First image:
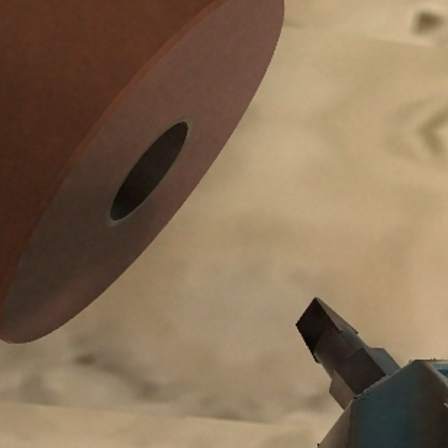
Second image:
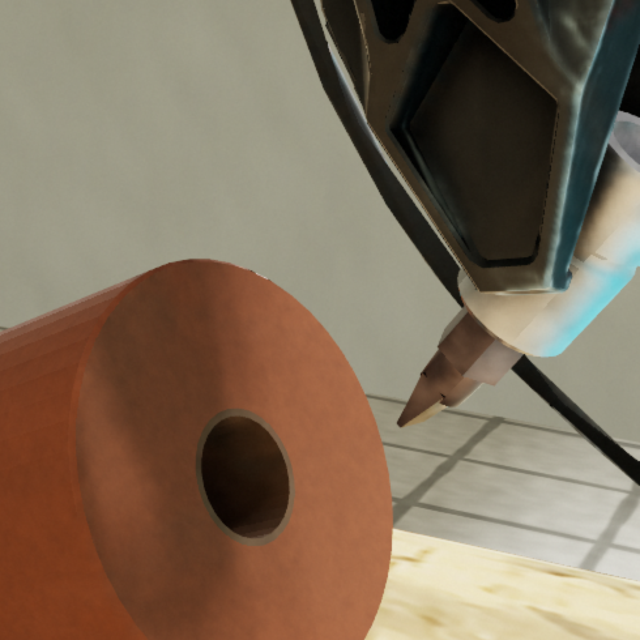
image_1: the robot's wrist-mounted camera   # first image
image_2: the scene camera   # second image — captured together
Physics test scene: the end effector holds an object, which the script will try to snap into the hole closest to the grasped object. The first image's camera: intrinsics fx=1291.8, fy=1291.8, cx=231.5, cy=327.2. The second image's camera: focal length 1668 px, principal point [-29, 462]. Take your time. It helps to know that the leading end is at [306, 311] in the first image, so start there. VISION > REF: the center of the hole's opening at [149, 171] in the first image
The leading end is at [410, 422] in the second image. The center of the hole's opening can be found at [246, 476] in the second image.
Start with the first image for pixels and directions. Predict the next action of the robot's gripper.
Tilt the object's rear end 10.2° toward the top of the picture and 27.0° to the far side, pivoting on its leading end. Shift the object 1.5 mm toward the top of the picture and 0.7 mm to the far side. Then push it straight in.
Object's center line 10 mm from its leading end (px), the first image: [359, 373]
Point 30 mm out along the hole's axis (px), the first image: [362, 336]
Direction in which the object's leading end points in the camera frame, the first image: [-0.52, -0.66, 0.54]
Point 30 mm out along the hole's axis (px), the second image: [474, 419]
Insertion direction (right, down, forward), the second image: [-0.60, 0.19, 0.78]
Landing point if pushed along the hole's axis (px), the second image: [236, 467]
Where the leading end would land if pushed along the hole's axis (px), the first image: [140, 181]
